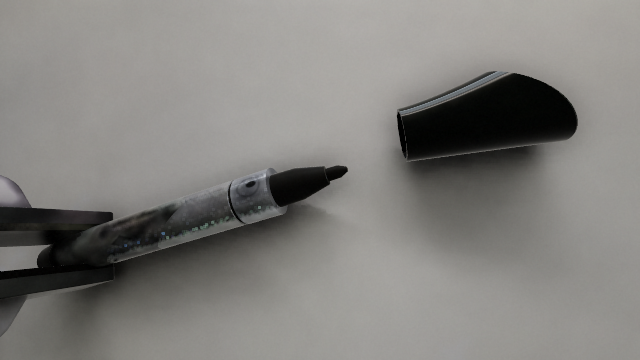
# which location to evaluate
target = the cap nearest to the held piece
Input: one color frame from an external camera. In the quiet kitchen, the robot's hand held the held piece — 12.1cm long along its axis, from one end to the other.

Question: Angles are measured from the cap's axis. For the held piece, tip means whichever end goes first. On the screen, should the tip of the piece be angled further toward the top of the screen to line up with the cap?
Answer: No
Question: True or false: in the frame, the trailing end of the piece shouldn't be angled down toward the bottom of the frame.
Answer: True
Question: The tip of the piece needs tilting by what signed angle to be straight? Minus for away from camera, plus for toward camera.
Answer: +2°
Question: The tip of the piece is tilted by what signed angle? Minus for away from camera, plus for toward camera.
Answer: -2°
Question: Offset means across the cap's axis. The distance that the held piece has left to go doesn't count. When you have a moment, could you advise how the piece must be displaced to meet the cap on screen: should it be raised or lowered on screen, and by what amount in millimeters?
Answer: Raised, 6.7 mm
